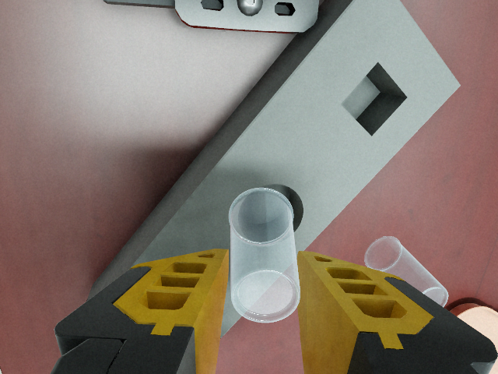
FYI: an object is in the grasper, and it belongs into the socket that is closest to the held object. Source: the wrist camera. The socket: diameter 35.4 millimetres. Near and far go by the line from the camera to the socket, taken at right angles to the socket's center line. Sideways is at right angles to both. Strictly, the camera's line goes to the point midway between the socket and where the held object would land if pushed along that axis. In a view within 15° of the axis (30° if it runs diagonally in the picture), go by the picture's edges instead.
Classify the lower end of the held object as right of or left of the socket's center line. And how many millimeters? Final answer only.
4.9 mm left
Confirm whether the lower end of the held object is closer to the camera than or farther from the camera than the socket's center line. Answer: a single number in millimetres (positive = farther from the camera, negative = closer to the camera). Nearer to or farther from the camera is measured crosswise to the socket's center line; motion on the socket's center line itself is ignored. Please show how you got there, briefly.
Leading end at (260, 216), socket at (271, 215)
Gap along the axis ≈ 8.8 mm
Pushed straight in, it lands at (257, 208)
Its miss has a component of 12.6 px closer to the camera
Scale that way ≈ 1.67 px/mm
Offset = 12.6 / 1.67 = 7.5 mm
Answer: -7.5
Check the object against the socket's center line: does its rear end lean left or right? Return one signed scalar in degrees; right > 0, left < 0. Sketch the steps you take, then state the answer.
Leading end at (260, 216)
50 mm back along its center line: (265, 287)
If it were straight, that would be at (293, 281)
The difference has a component of 27.7 px left
At about 2.84 px/mm, that's 27.7 / 2.84 = 9.8 mm
Its rear end leans asin(9.8 / 50) = 11° that way, so its leading end points right
Answer: -11
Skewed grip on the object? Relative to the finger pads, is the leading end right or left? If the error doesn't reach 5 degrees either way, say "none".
none
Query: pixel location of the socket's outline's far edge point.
(284, 240)
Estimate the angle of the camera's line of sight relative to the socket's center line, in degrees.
31
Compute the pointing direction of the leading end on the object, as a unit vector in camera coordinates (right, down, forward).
[0.01, -0.41, 0.91]
